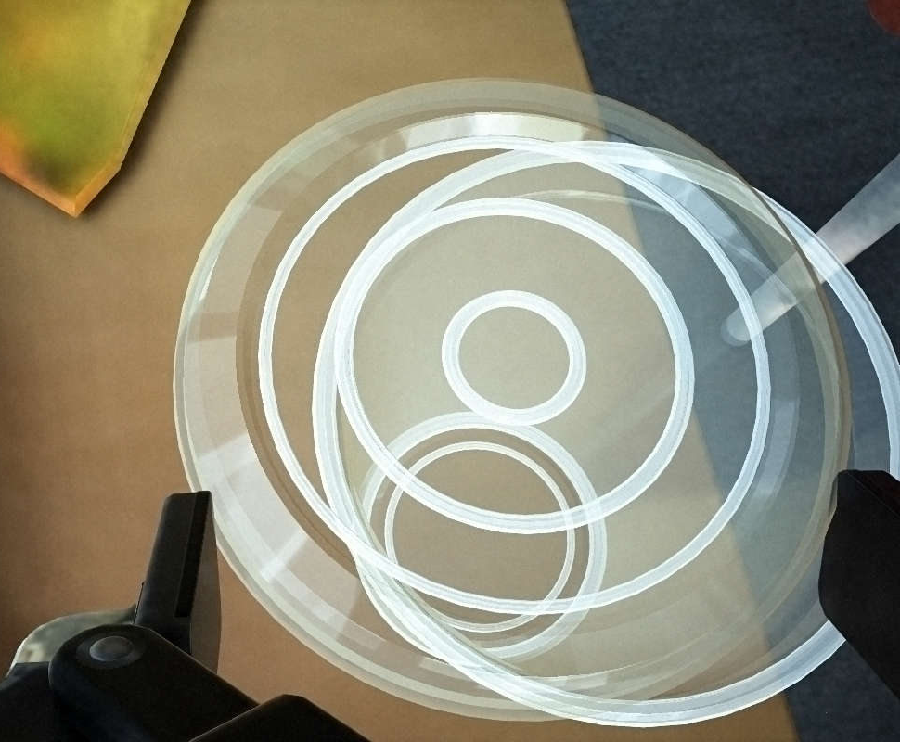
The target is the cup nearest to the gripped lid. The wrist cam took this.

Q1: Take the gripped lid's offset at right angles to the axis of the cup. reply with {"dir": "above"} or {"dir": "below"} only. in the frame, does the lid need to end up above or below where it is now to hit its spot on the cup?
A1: {"dir": "below"}

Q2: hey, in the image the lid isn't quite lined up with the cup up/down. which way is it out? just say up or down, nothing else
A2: up

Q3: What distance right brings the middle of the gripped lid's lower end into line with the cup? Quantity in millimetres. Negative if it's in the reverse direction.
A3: +18.7

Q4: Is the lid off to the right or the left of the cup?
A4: It's off to the left.

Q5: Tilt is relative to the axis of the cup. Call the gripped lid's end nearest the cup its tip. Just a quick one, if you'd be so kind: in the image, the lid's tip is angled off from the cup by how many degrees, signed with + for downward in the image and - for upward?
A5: +4°

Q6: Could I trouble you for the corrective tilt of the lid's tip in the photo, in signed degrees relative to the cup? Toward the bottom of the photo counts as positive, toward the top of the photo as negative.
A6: -4°

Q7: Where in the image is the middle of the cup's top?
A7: (617, 409)

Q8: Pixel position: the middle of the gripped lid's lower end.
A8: (503, 377)

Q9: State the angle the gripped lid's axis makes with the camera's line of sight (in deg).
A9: 24°

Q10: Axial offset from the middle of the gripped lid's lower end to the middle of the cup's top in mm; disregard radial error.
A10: 7.3 mm

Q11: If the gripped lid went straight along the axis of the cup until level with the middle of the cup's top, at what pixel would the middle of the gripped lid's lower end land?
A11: (494, 390)

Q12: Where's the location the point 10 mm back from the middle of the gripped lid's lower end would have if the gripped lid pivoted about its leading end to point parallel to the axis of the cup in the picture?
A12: (518, 355)
